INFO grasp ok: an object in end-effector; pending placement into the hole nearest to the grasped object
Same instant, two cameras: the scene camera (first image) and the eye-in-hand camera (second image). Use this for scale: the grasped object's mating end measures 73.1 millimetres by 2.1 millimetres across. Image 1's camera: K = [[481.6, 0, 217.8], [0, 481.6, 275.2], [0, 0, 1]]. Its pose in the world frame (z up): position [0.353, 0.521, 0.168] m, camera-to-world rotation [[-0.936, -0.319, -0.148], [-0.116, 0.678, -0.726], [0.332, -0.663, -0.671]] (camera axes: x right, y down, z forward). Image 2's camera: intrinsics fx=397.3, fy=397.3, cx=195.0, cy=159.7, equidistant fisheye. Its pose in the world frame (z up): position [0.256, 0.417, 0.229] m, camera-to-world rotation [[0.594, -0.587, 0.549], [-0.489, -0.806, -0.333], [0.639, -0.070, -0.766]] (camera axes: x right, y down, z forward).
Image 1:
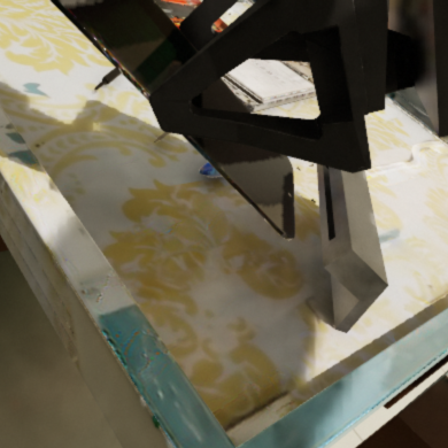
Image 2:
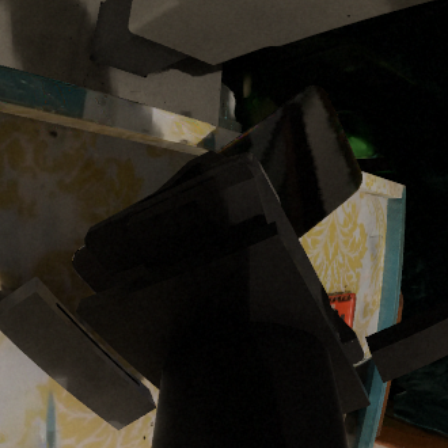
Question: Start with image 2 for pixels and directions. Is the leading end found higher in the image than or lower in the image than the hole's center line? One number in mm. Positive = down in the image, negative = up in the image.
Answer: -17
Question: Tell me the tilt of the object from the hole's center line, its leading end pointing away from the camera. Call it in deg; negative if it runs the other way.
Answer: 4
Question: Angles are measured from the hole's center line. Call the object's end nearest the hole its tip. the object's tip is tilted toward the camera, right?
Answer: no
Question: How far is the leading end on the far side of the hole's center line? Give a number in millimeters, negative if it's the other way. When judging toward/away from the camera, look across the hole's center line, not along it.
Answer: 1
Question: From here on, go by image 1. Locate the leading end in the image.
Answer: (293, 201)
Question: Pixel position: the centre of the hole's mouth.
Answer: (328, 196)
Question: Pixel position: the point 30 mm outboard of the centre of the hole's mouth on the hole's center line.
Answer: (292, 159)
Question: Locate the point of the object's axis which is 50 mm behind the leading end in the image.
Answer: (230, 131)
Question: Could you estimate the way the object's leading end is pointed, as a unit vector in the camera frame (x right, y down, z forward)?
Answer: [0.66, 0.58, 0.47]
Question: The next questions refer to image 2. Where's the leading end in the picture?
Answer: (107, 306)
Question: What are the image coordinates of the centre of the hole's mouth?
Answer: (100, 348)
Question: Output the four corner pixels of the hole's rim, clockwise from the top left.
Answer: (56, 301), (139, 383), (140, 387), (56, 305)
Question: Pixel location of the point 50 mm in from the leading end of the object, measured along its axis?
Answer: (183, 255)
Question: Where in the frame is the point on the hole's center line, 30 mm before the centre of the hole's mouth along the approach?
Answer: (145, 319)
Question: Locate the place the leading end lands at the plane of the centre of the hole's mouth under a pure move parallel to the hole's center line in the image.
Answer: (83, 322)
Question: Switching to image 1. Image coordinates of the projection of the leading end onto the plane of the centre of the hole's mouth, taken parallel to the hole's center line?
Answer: (313, 221)
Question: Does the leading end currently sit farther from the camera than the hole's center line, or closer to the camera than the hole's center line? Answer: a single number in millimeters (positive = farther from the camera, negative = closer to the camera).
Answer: -9
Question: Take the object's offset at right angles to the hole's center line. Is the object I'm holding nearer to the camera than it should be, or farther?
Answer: It's nearer than it should be.
